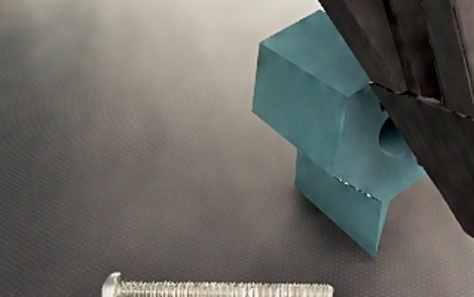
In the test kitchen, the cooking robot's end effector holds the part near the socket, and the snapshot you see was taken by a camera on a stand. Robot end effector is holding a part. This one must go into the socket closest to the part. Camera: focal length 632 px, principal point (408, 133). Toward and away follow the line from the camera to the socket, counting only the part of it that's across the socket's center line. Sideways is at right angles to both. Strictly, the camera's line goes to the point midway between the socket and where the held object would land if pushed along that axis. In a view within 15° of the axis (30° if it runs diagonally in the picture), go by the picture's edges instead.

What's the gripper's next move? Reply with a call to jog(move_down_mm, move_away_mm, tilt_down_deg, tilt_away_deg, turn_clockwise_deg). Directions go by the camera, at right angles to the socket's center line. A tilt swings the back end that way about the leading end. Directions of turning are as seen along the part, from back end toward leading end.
jog(0.1, -2.1, 2, 3, 0)
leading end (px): (421, 146)
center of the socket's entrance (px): (399, 132)
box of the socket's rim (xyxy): [378, 108, 419, 155]
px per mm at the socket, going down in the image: 5.0
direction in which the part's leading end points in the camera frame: [-0.60, -0.33, 0.73]
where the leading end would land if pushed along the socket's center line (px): (405, 136)
